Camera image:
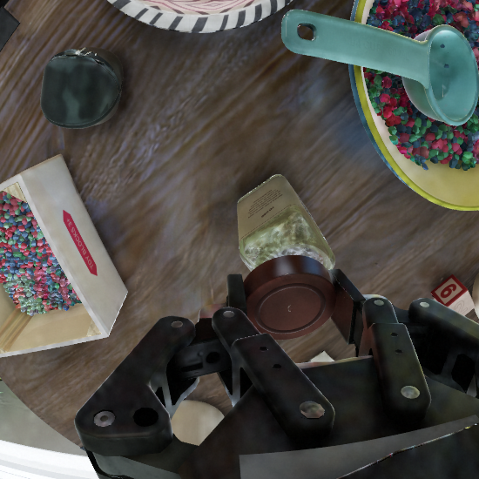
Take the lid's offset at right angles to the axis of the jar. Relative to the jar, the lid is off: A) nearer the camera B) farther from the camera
B
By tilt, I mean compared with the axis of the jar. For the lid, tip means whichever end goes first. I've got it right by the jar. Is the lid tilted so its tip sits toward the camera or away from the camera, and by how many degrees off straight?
Tip toward the camera, 11°
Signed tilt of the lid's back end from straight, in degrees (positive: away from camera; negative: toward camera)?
+11°
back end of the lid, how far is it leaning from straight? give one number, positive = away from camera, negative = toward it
+11°
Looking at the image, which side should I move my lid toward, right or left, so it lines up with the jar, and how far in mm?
Right, 6.4 mm
